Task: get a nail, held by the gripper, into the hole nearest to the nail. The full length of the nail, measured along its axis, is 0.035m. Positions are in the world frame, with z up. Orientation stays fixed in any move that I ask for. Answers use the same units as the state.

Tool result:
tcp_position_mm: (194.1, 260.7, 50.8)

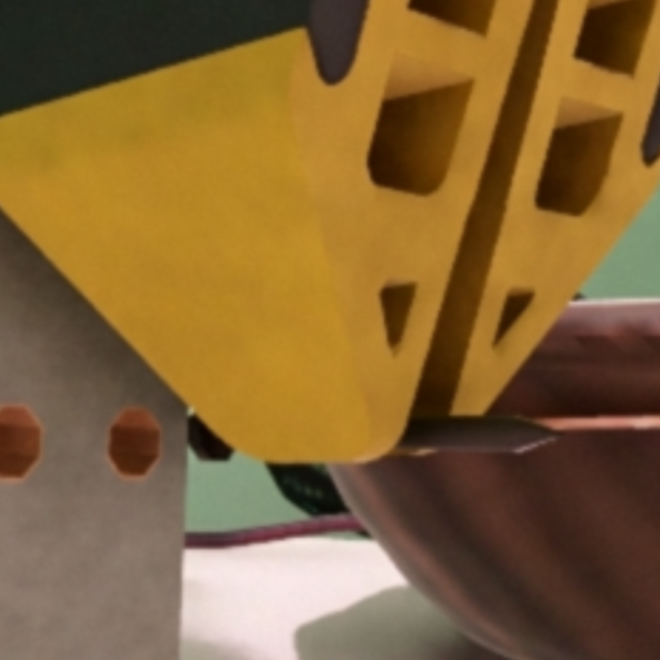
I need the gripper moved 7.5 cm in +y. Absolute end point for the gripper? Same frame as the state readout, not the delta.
(194.1, 335.7, 50.8)
